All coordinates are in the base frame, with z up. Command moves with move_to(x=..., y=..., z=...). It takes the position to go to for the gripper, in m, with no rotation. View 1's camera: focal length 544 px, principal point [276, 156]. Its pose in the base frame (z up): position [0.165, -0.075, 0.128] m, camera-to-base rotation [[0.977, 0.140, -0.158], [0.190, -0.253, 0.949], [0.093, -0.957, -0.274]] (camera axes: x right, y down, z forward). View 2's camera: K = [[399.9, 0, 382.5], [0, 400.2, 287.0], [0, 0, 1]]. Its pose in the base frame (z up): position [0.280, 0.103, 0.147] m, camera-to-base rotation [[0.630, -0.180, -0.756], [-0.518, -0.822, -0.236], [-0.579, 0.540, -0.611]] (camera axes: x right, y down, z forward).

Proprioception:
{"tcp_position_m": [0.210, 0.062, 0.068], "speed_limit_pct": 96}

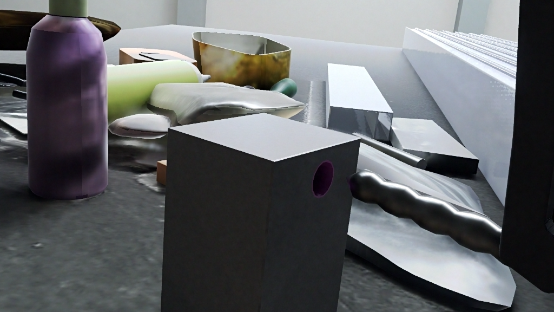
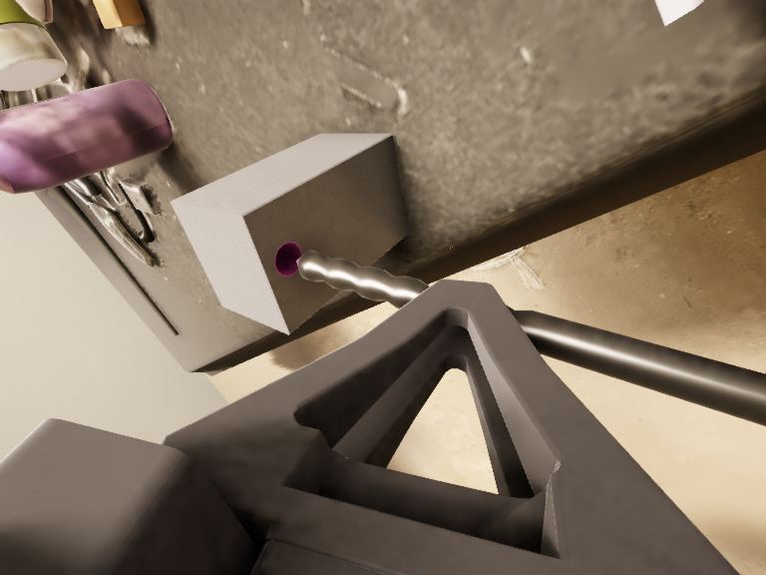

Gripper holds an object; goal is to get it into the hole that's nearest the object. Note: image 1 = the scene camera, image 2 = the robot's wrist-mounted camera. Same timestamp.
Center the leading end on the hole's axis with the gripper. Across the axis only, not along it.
move_to(x=0.209, y=0.060, z=0.066)
